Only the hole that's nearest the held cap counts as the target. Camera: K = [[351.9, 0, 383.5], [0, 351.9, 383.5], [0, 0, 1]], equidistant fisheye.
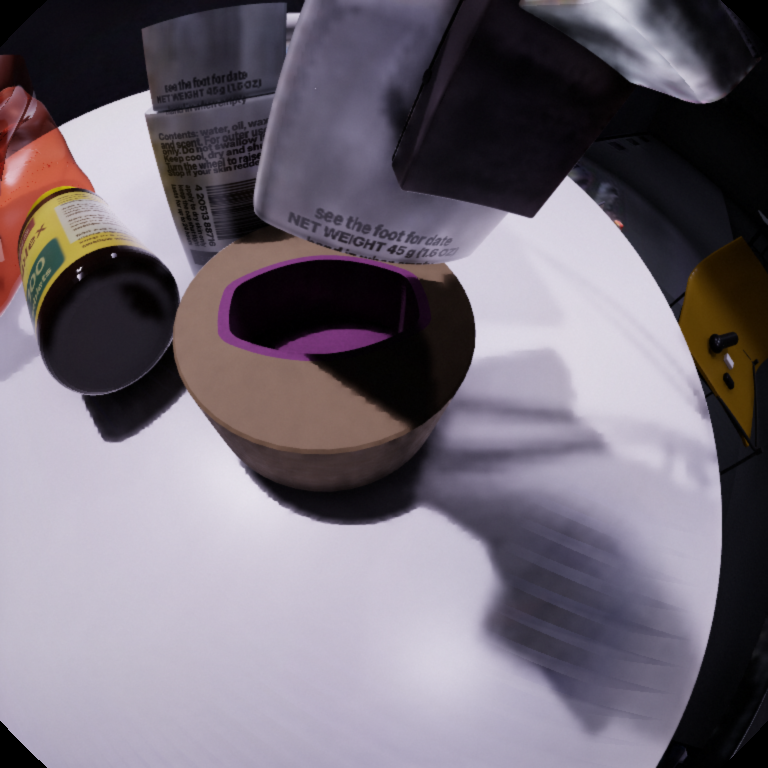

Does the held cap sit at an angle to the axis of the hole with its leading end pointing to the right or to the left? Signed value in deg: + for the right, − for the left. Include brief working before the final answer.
Leading end at (372, 206)
10 mm back along its center line: (391, 168)
If it were straight, that would be at (377, 162)
The difference has a component of 13.5 px to the right
At about 5.49 px/mm, that's 13.5 / 5.49 = 2.5 mm
Its top leans asin(2.5 / 10) = 14° that way, so its leading end points to the left
Final answer: -14
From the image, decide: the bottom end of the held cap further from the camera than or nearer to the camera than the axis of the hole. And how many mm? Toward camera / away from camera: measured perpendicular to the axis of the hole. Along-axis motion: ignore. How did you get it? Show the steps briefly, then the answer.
Leading end at (372, 206), hole at (323, 300)
Gap along the axis ≈ 26.2 mm
Pushed straight in, it lands at (361, 295)
Its miss has a component of 6.7 px further from the camera
Scale that way ≈ 2.87 px/mm
Offset = 6.7 / 2.87 = 2.3 mm
Final answer: further, 2.3 mm
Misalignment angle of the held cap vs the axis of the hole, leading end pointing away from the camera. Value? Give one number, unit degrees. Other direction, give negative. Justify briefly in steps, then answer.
Leading end at (372, 206)
10 mm back along its center line: (391, 168)
If it were straight, that would be at (377, 162)
The difference has a component of 2.6 px nearer to the camera
At about 2.16 px/mm, that's 2.6 / 2.16 = 1.2 mm
Its top leans asin(1.2 / 10) = 7° that way, so its leading end points further from the camera
Final answer: 7
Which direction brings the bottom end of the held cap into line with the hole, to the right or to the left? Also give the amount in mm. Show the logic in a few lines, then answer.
Leading end at (372, 206), hole at (323, 300)
Gap along the axis ≈ 26.2 mm
Pushed straight in, it lands at (361, 295)
Its miss has a component of 37.9 px to the right
Scale that way ≈ 4.01 px/mm
Offset = 37.9 / 4.01 = 9.5 mm
Final answer: left, 9.5 mm
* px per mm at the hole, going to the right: 4.0
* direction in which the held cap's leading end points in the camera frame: [-0.37, 0.37, 0.85]
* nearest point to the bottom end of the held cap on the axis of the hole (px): (323, 210)
